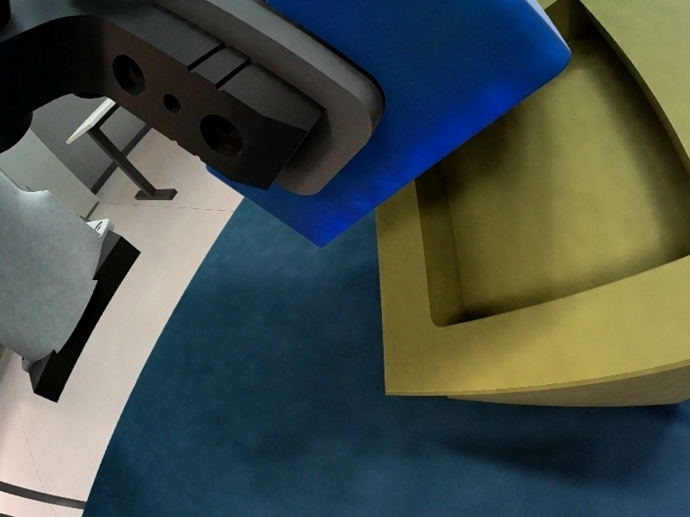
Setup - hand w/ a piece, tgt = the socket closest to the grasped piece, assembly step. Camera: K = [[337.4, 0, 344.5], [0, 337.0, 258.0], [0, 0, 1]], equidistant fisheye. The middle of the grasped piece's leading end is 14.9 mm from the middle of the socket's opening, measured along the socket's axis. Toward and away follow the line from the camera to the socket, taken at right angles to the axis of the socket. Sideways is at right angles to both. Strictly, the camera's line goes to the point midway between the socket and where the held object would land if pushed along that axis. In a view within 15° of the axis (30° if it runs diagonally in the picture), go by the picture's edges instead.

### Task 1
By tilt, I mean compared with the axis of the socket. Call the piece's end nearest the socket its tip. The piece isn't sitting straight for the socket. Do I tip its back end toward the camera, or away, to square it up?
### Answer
Toward
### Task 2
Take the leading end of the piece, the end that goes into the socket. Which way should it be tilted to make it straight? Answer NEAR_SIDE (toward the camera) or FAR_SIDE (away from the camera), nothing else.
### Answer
FAR_SIDE
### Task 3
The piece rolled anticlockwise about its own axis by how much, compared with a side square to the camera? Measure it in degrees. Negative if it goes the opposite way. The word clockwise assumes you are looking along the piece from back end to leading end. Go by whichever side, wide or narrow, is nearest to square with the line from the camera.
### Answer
-25.7
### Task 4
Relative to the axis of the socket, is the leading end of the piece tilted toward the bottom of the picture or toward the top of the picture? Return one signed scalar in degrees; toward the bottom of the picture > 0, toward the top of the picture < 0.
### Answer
11.0
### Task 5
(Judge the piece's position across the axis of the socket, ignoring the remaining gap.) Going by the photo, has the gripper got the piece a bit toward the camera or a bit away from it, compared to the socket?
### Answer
A bit away from the camera, 15.5 mm.
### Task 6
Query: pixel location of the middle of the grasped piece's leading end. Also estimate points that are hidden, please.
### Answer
[436, 98]
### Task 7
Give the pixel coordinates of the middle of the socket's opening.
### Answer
[517, 151]
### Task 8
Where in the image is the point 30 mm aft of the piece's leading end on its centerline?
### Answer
[329, 16]
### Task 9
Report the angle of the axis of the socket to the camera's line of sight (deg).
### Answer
39.0°
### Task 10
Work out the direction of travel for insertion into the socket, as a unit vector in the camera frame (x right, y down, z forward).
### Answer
[0.85, 0.16, 0.50]
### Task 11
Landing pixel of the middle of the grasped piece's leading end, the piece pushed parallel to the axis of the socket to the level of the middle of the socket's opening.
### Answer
[477, 124]
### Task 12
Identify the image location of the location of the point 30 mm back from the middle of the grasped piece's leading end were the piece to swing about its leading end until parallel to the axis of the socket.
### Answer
[317, 38]
